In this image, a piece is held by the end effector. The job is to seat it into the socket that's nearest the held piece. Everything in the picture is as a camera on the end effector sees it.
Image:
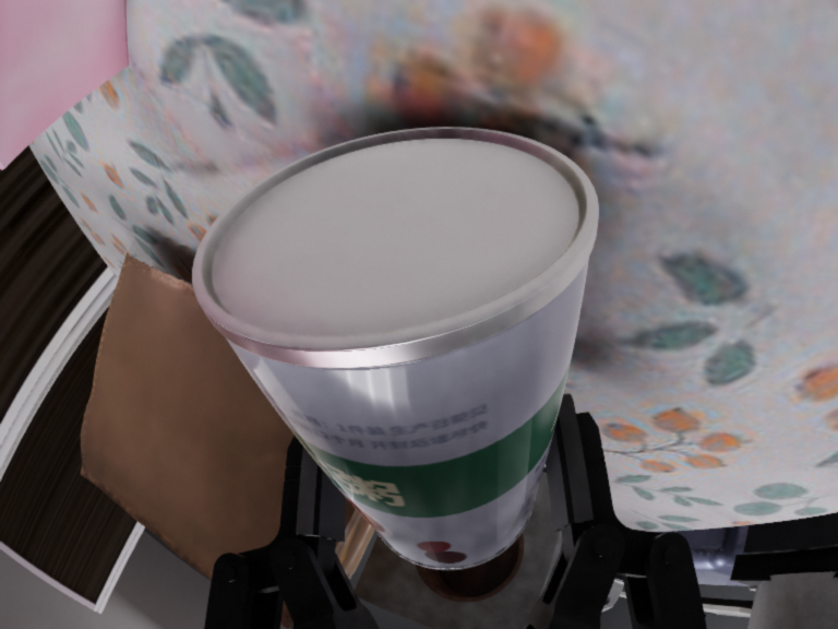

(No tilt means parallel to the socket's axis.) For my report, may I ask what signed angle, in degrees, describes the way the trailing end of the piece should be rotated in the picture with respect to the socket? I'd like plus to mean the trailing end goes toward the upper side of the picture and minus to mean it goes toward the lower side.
-4°

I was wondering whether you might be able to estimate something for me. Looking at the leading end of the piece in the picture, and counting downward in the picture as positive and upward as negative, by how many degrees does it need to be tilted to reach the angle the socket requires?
-4°

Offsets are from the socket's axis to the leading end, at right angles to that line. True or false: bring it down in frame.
True

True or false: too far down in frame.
False

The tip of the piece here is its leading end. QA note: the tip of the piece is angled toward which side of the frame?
Left

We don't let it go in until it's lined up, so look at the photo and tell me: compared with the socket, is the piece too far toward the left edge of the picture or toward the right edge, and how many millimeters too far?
Toward the right edge, 26 mm

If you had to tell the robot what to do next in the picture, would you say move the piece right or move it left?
I'd say move it left.

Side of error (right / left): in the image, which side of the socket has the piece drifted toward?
Right
